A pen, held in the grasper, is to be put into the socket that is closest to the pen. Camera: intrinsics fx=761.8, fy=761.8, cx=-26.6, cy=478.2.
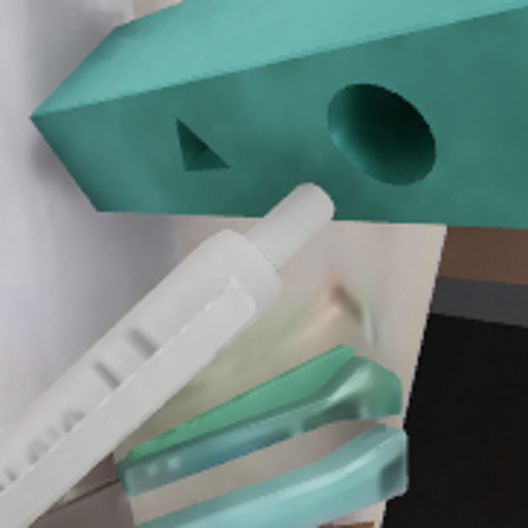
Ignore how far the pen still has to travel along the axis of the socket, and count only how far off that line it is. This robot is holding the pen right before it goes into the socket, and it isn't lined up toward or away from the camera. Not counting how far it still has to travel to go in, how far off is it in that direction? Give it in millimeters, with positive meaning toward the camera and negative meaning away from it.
-8.1 mm

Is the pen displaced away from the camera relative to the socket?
Yes

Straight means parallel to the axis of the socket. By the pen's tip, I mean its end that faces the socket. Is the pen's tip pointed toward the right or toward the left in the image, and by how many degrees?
Toward the right, 4°

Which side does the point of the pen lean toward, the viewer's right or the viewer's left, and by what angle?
The viewer's right, 4°

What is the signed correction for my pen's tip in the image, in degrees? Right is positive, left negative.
-4°

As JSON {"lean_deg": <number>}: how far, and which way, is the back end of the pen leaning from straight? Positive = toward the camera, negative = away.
{"lean_deg": -11}
